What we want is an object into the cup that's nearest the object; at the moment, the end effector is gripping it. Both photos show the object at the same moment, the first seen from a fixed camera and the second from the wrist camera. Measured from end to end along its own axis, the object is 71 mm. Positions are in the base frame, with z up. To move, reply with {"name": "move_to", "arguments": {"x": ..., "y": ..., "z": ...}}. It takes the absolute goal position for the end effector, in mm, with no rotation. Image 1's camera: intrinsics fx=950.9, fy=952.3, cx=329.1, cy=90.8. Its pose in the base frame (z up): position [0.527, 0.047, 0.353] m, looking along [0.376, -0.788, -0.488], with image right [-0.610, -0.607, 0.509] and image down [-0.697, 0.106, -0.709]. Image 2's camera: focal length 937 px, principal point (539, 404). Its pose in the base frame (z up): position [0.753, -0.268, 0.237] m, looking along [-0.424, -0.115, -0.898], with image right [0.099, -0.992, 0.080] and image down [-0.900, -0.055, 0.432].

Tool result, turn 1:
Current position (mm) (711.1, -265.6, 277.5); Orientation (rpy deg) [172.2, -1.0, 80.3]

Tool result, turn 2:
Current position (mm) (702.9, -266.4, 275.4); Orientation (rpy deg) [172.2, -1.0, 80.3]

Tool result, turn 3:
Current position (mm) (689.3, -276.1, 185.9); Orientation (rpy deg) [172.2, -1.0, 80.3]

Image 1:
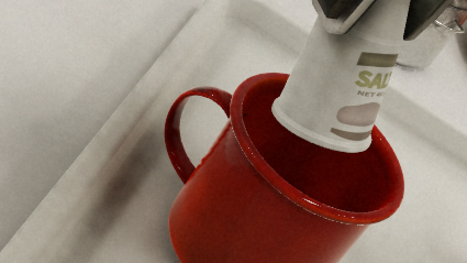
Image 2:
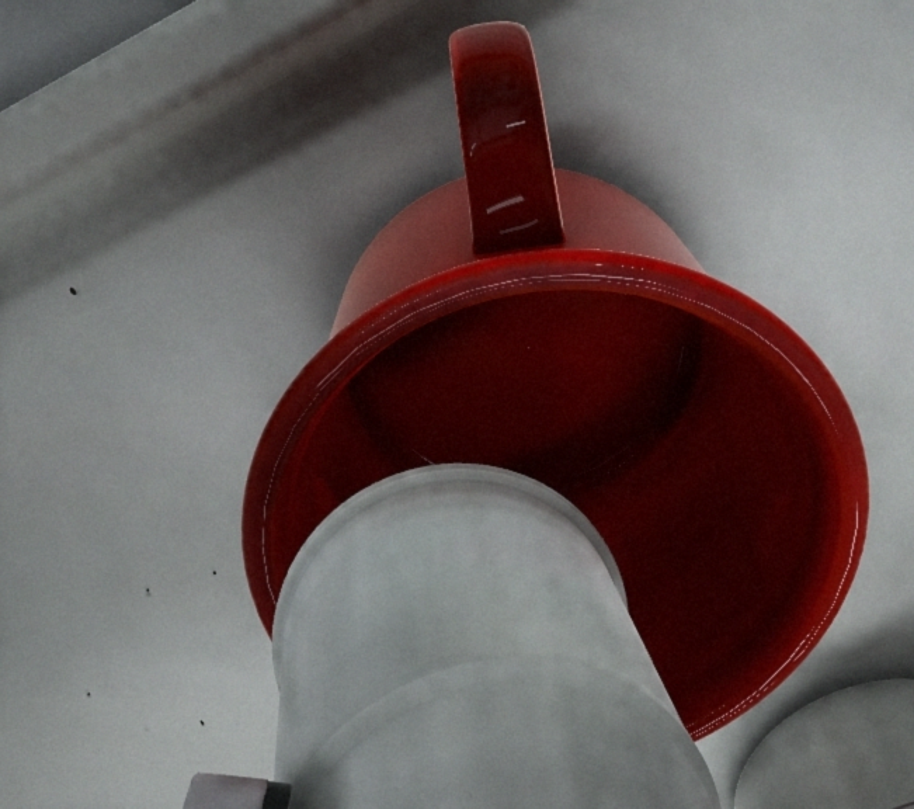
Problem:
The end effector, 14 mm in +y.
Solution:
{"name": "move_to", "arguments": {"x": 689.3, "y": -262.1, "z": 185.9}}

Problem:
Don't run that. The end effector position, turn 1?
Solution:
(711.1, -265.6, 277.5)

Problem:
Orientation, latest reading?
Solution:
[172.2, -1.0, 80.3]

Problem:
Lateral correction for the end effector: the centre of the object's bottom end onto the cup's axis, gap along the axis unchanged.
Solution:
{"name": "move_to", "arguments": {"x": 690.7, "y": -292.0, "z": 185.9}}
